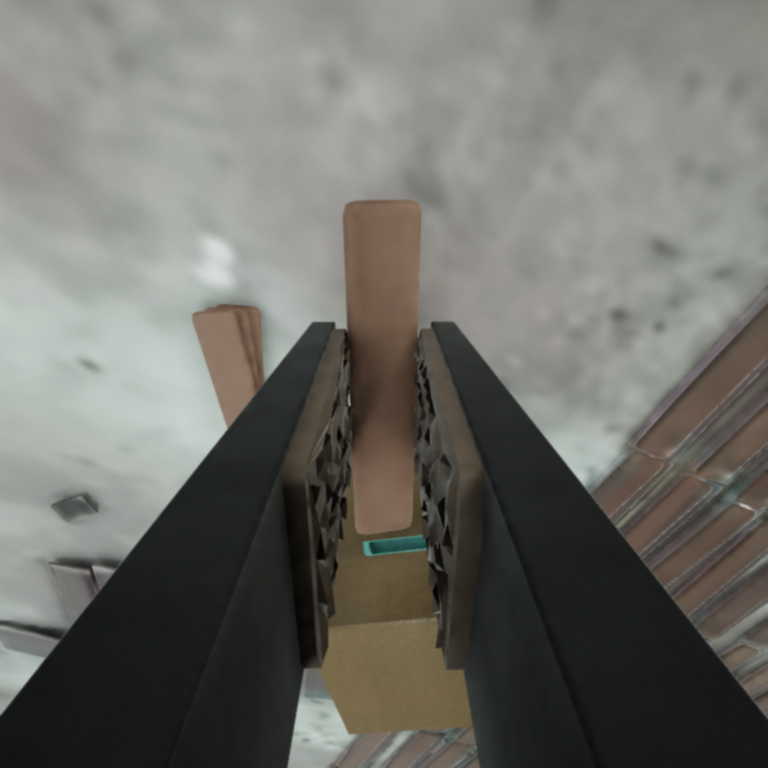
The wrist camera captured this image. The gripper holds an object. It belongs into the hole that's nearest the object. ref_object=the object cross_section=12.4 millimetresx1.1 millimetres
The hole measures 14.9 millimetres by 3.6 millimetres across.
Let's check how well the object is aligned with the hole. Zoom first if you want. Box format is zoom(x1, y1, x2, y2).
zoom(190, 280, 540, 630)
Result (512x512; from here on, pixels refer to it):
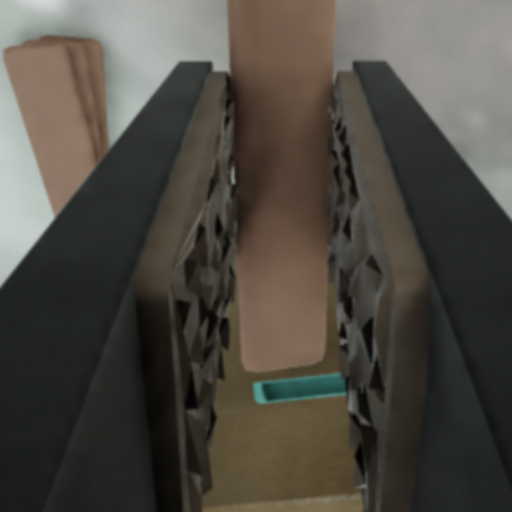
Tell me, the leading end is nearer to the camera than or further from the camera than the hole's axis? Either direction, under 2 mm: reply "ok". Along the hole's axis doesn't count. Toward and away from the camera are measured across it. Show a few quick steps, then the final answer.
Leading end at [284, 368], hole at [306, 387]
Gap along the axis ≈ 10.3 mm
Pushed straight in, it lands at [296, 414]
Its miss has a component of 23.6 px nearer to the camera
Scale that way ≈ 5.21 px/mm
Offset = 23.6 / 5.21 = 4.5 mm
Answer: nearer
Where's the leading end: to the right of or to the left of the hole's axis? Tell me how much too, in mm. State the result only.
left, 2.5 mm
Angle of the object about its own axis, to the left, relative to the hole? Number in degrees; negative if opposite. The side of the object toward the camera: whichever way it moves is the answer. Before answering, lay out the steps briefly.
Across its leading end, its midline runs from [244, 374] to [323, 362]
Matched to the hole, that would run from [244, 367] to [325, 369]
So it's rolled about 13° to the right
Answer: -13
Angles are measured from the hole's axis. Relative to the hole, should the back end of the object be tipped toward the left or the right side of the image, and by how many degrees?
Toward the left side, 11 degrees
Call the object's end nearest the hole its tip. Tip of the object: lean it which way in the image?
Right
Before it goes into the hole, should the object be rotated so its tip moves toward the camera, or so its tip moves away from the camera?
It should be rotated so its tip moves away from the camera.
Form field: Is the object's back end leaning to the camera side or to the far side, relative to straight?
The back end leans 3° to the far side.
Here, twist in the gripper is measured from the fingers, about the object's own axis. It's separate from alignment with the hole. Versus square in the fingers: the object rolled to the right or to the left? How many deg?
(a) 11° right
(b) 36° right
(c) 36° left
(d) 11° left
a
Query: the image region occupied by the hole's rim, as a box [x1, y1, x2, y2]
[261, 373, 351, 400]
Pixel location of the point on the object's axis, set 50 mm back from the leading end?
[283, 30]
